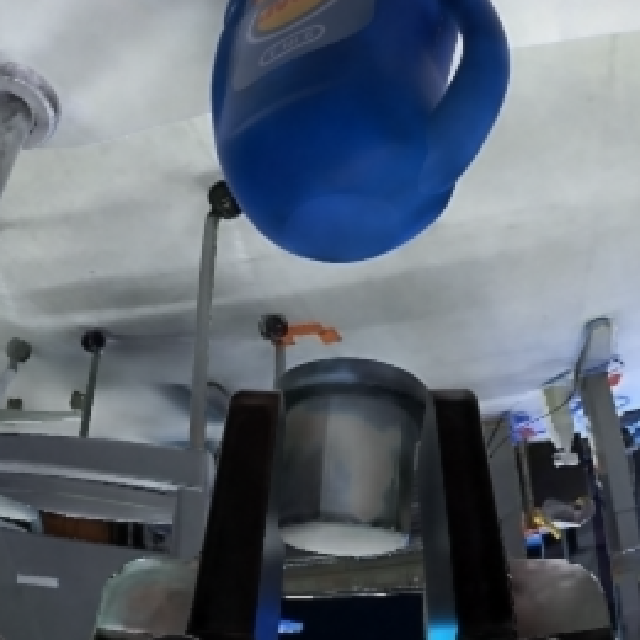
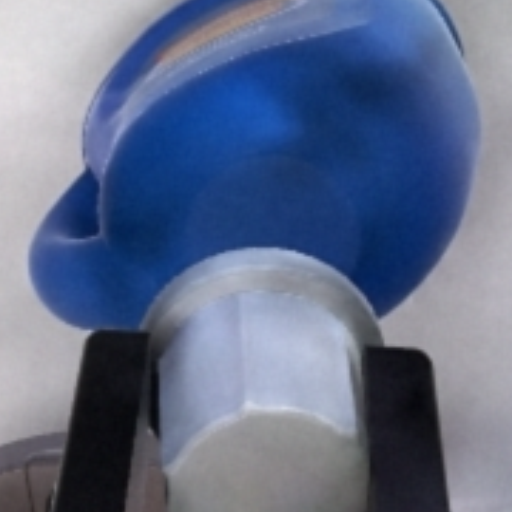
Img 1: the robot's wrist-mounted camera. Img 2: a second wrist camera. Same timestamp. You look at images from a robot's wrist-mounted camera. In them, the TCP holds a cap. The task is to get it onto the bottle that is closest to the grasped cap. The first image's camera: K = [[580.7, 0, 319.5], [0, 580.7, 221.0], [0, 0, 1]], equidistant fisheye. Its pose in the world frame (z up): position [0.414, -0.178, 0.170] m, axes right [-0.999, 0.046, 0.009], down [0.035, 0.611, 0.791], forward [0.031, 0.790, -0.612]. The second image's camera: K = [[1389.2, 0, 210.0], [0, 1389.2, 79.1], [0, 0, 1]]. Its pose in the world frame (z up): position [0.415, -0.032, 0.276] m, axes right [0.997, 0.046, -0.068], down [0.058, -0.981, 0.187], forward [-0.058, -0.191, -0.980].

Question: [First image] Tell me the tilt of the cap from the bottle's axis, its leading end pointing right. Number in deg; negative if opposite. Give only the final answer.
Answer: 5.1
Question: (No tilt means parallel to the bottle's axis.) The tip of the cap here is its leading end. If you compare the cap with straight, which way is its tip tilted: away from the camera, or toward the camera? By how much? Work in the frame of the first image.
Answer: Away from the camera, 9.9 degrees
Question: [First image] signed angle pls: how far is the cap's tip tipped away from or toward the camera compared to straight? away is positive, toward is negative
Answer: +9.9°
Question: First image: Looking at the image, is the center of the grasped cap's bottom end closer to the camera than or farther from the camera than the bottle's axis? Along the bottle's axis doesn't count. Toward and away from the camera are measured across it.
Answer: Closer
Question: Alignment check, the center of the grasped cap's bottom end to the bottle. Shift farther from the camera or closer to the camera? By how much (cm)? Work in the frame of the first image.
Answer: Farther, 0.2 cm
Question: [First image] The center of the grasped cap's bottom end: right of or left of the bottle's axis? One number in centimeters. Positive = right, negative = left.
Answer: 0.0
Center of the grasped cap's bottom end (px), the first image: (351, 400)
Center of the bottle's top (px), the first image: (344, 231)
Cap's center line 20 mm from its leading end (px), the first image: (342, 516)
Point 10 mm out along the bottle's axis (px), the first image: (345, 274)
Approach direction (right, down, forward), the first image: [-0.01, -0.79, 0.61]
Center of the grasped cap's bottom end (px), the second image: (258, 355)
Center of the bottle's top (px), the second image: (269, 239)
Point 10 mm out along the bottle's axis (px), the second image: (267, 264)
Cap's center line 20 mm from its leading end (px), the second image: (269, 473)
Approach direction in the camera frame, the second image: [0.07, -0.19, 0.98]
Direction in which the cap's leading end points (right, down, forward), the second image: [-0.02, -0.36, 0.93]
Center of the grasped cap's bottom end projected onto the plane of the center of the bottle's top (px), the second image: (268, 251)
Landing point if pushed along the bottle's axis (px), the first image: (344, 226)
